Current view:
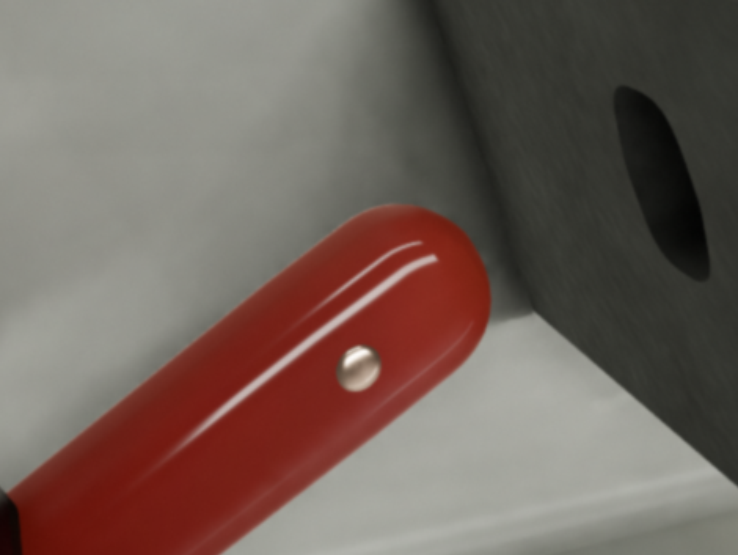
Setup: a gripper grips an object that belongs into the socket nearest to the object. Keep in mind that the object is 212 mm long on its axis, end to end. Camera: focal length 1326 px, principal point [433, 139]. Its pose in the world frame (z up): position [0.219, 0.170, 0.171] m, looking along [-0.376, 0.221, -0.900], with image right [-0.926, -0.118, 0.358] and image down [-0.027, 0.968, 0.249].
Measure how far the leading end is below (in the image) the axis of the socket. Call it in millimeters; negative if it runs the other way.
-3
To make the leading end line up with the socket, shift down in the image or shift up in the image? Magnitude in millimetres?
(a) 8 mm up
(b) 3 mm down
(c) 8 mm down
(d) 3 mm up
b
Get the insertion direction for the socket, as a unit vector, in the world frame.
[-0.89, -0.45, 0.00]
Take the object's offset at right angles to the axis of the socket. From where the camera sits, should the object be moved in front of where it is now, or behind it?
in front
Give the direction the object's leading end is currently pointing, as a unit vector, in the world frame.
[-0.80, -0.59, -0.10]
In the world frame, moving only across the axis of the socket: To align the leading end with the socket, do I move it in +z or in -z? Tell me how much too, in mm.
+z, 6 mm
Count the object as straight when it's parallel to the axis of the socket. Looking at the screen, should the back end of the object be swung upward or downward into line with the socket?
upward
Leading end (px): [470, 243]
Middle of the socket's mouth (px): [660, 184]
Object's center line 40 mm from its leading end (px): [138, 503]
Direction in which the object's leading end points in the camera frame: [0.77, -0.58, 0.26]
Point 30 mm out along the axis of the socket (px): [392, 317]
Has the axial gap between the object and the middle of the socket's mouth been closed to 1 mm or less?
No
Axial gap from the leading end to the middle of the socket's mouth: 19 mm
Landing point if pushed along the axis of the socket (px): [629, 164]
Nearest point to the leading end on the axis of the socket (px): [495, 266]
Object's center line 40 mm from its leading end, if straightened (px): [93, 427]
